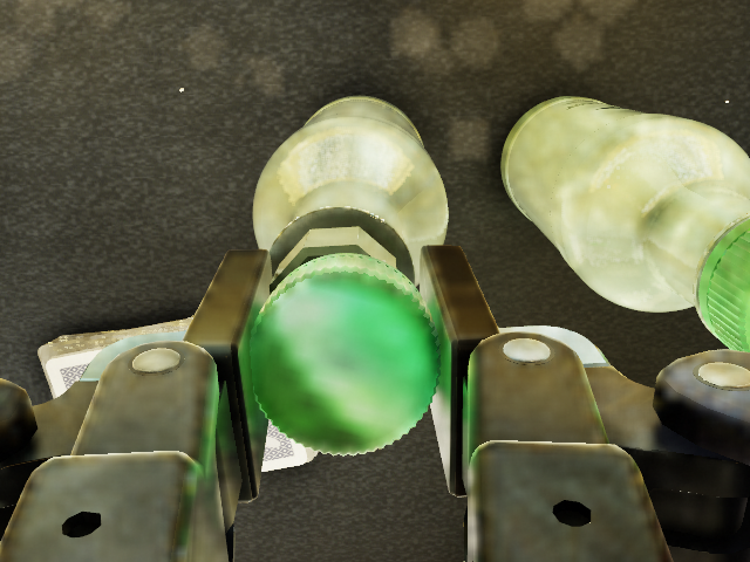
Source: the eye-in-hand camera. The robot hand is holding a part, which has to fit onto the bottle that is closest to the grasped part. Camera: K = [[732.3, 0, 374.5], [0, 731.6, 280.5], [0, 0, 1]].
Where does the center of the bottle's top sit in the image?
(335, 307)
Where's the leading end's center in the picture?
(346, 338)
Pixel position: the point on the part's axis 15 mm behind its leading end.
(344, 363)
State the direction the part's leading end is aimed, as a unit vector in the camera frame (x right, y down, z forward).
[-0.02, -0.15, 0.99]
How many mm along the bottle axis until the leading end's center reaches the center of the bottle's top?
3.5 mm
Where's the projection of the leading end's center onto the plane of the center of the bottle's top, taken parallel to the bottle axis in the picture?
(347, 330)
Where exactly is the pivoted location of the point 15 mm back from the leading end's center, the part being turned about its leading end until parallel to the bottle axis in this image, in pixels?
(341, 380)
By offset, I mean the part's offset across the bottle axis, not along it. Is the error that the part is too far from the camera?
Yes
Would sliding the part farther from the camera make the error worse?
Yes
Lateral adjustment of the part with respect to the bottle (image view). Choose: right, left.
Left
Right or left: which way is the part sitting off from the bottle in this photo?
right
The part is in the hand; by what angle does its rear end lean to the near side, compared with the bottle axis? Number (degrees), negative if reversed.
9
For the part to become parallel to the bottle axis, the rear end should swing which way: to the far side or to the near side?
Far side
